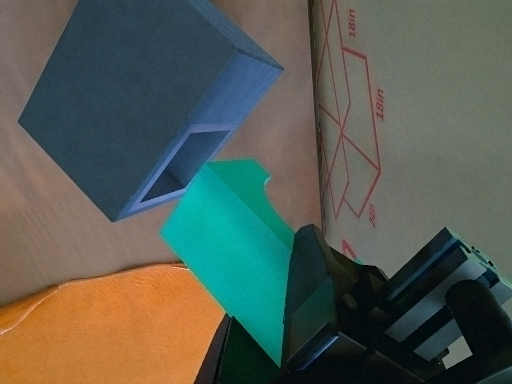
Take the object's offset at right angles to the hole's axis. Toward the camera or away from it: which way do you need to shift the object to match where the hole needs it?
Away
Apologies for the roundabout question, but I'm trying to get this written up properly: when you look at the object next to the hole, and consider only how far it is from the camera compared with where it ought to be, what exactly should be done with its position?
Move it farther from the camera
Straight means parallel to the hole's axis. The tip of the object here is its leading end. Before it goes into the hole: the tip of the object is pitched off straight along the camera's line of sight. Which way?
Away from the lens
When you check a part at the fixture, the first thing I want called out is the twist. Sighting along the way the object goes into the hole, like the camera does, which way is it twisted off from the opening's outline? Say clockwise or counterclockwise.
counterclockwise
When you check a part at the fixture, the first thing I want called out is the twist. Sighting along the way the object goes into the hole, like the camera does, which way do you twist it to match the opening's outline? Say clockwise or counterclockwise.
clockwise
